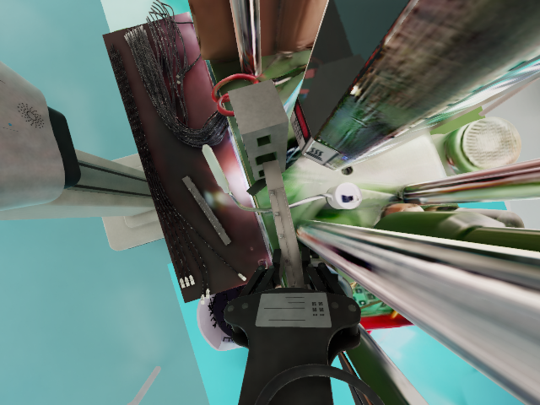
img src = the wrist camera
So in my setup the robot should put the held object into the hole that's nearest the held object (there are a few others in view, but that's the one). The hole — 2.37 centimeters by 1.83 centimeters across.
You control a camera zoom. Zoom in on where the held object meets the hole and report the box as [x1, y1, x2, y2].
[230, 130, 330, 230]
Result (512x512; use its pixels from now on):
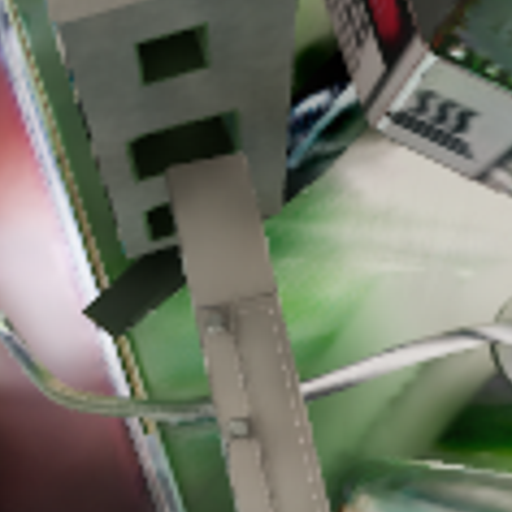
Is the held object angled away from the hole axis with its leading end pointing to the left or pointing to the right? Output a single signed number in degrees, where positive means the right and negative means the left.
+6
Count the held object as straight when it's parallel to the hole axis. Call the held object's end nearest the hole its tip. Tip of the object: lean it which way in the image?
Left
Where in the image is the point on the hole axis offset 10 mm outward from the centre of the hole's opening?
x=198, y=183
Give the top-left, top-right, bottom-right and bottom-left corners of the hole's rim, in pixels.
x=129, y=140, x=234, y=108, x=235, y=151, x=138, y=180
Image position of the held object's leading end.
x=205, y=169
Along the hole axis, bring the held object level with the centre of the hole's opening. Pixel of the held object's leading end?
x=195, y=142
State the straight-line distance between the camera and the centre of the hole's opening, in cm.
22.1 cm
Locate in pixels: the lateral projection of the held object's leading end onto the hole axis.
x=194, y=172
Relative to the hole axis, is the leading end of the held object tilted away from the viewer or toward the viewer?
toward
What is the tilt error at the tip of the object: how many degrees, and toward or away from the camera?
4° toward the camera
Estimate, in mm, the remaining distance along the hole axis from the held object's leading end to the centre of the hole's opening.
7.1 mm
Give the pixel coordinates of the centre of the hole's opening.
x=184, y=145
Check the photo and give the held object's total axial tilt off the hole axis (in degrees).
7 degrees
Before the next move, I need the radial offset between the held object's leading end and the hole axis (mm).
2.5 mm
